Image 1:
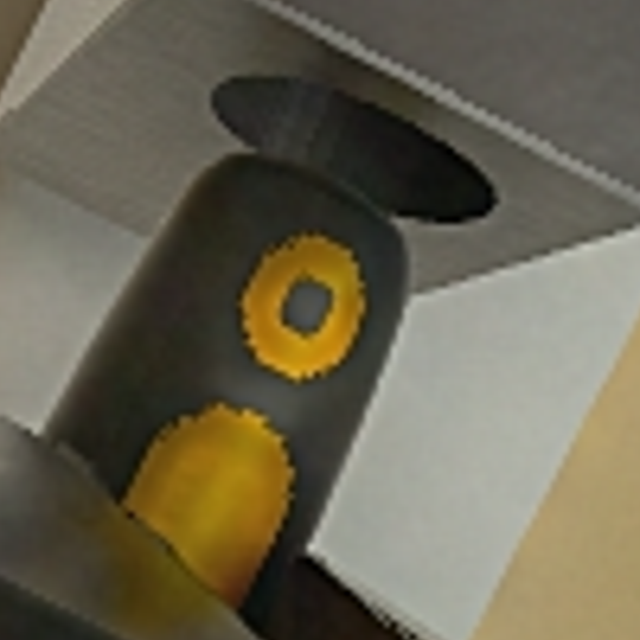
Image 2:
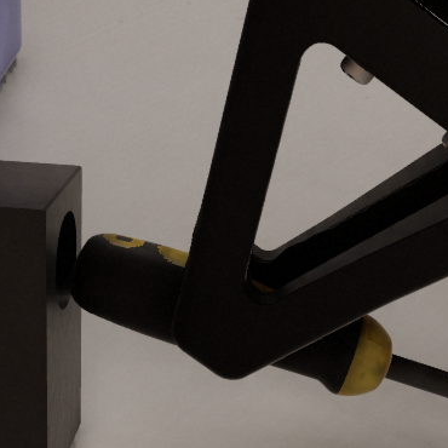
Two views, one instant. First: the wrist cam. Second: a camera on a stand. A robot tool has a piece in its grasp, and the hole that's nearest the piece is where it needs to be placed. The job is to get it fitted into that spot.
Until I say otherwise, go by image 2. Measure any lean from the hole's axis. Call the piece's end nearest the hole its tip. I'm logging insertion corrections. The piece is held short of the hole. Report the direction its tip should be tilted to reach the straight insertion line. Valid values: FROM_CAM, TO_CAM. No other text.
FROM_CAM
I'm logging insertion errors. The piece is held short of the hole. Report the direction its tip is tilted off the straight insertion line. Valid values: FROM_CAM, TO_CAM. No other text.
TO_CAM
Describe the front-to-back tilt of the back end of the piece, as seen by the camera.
Leaning away from the camera
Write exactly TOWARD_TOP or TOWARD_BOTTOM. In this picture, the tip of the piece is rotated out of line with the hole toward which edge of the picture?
TOWARD_TOP
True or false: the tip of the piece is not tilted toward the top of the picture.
False
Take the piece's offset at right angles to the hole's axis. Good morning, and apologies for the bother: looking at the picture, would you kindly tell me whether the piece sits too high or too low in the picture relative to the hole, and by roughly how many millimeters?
Too low, by 0.7 mm
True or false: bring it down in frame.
False
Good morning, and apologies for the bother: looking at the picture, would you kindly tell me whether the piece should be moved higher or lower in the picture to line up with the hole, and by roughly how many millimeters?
Higher, by 0.7 mm
